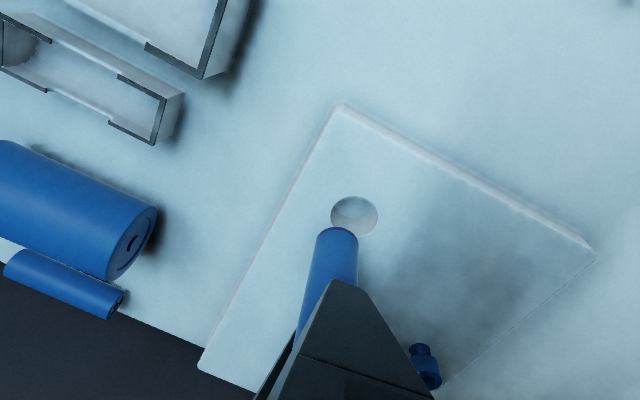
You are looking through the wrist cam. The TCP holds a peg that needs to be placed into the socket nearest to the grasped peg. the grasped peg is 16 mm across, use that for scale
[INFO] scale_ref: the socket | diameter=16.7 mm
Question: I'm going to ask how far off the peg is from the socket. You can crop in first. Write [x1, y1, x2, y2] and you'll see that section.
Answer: [280, 150, 410, 280]
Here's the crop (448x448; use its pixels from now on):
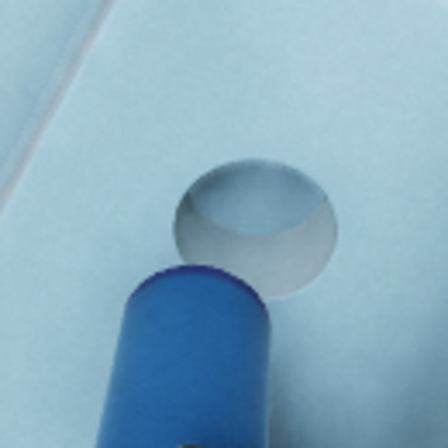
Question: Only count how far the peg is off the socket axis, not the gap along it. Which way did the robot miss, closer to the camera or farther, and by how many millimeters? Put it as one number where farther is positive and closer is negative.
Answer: +11 mm
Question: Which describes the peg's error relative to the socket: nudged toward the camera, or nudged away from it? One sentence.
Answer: It's nudged away from the camera.
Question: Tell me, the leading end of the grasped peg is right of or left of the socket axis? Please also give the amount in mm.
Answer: 5 mm left
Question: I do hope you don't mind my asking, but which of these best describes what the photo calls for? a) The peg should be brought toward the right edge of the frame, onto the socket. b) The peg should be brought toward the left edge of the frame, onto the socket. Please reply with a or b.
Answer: a
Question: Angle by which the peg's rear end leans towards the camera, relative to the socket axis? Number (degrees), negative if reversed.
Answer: -1
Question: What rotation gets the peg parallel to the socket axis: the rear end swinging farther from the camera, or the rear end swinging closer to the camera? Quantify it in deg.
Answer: 1° closer
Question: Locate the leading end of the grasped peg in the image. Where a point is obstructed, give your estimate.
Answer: (196, 325)
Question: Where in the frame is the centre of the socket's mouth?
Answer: (254, 233)
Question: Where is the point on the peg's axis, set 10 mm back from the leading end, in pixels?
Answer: (189, 383)
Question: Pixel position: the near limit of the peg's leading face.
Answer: (200, 262)
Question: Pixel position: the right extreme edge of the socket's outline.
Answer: (336, 239)
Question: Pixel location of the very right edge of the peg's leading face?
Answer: (271, 331)
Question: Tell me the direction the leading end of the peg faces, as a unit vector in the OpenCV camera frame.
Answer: [0.11, -0.47, 0.87]
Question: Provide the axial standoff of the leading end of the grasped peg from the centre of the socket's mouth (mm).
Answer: 1
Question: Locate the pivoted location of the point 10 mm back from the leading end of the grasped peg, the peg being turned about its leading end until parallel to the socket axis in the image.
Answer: (190, 382)
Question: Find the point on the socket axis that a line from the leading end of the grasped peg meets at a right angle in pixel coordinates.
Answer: (254, 238)
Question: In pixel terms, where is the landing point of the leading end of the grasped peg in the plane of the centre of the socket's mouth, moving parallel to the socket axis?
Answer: (197, 318)
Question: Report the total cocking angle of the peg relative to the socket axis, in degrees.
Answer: 1
